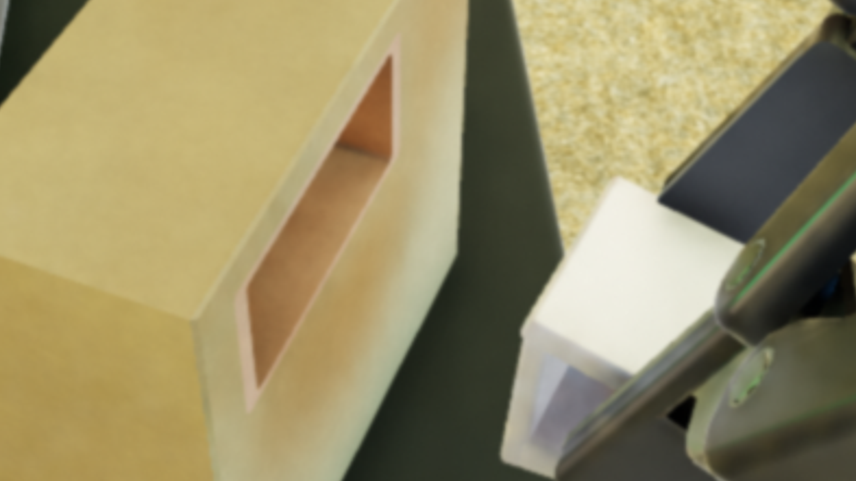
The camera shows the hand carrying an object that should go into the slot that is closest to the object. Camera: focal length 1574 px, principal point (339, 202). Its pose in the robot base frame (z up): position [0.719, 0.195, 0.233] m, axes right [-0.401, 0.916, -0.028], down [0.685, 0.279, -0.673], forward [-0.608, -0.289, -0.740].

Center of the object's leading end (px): (556, 306)
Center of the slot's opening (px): (326, 216)
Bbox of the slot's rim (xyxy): [246, 50, 391, 392]
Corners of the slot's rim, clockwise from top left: (391, 50), (391, 159), (257, 392), (246, 287)
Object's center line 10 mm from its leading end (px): (634, 330)
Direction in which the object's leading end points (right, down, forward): [-0.92, -0.27, 0.28]
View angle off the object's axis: 82.0°
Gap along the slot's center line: 31.0 mm
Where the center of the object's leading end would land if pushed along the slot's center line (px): (328, 235)
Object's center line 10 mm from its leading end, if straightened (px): (634, 331)

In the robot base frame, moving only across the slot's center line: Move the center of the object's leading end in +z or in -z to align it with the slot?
+z

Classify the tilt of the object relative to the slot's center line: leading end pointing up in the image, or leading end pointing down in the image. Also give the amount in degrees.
0.8° down

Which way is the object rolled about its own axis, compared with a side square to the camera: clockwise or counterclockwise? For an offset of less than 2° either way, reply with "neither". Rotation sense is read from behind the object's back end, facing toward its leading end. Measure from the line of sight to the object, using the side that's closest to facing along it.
Counterclockwise

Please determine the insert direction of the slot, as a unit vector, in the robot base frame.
[0.00, -1.00, 0.00]

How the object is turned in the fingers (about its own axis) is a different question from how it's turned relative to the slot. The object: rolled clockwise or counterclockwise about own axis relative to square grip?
Clockwise

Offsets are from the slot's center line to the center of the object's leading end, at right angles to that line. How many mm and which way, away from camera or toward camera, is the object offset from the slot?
3.2 mm away from the camera.

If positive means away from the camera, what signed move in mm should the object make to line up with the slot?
-3.2 mm

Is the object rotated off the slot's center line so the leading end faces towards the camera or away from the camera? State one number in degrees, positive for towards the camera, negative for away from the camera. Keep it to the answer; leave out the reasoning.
0.3

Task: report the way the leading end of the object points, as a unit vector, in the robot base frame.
[0.01, -1.00, 0.00]

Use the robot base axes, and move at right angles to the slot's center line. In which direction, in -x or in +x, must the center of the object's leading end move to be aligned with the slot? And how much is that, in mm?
0.2 mm +x

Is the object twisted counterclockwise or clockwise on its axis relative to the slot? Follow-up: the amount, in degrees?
20.8° clockwise

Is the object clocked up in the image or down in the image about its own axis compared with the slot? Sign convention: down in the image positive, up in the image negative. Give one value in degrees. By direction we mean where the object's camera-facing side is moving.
-20.8

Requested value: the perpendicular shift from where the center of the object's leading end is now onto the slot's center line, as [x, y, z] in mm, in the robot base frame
[0.2, 0.0, 3.9]
